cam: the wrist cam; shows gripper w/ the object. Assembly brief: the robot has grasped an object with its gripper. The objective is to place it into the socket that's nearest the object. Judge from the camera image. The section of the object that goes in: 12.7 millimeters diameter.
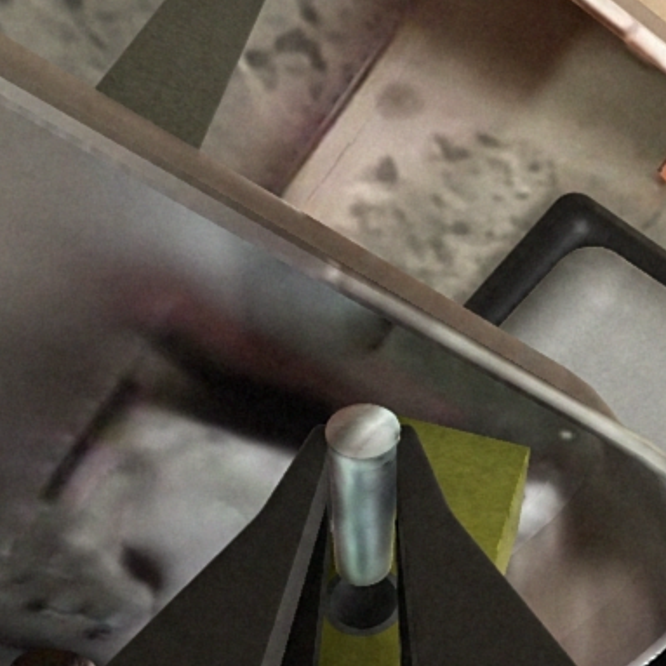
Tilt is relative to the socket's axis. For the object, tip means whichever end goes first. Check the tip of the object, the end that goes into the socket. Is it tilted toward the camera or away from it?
Away from it
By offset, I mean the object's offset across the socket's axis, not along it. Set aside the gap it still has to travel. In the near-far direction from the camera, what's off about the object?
It's too far from the camera.
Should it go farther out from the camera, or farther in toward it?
Farther in toward the camera, 3 mm.
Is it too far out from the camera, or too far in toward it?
Too far out from the camera, 3 mm.
